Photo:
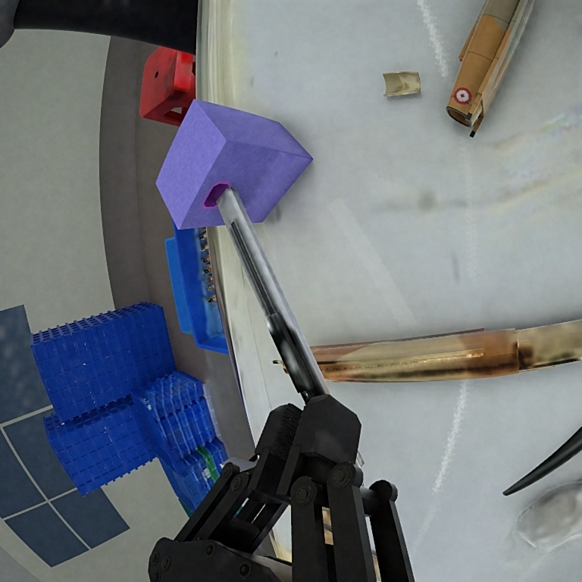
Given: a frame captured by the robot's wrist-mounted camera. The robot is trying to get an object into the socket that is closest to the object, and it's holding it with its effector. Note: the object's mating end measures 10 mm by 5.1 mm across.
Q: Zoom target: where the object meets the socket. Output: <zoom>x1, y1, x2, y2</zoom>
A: <zoom>150, 120, 300, 270</zoom>
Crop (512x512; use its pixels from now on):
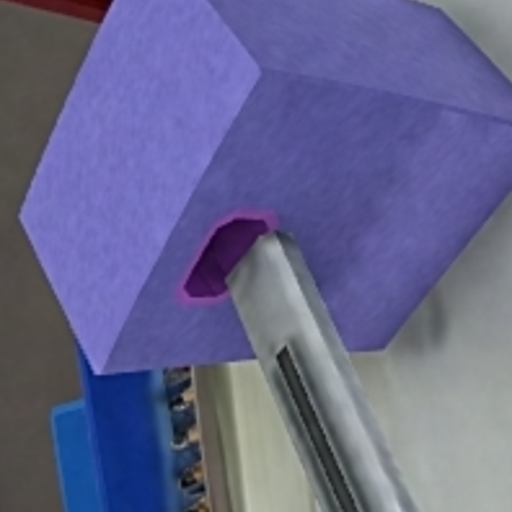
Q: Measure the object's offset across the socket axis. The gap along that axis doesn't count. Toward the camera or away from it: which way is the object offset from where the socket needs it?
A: Toward
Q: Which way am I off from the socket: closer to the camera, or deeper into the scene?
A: Closer to the camera.
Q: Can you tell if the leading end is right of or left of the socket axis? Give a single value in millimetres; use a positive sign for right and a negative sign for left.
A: +3
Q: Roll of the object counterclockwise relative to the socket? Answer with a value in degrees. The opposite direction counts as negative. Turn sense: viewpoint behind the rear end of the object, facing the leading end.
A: -3
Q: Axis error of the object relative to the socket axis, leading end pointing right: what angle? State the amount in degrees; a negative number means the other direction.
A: +8
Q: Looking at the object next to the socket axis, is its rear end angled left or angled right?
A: Left
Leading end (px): [259, 260]
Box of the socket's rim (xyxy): [183, 218, 269, 297]
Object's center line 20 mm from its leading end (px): [321, 403]
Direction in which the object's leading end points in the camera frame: [-0.42, -0.89, 0.19]
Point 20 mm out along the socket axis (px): [303, 382]
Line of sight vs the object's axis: 56 degrees
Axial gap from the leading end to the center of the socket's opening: 5 mm
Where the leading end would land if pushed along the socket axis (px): [241, 233]
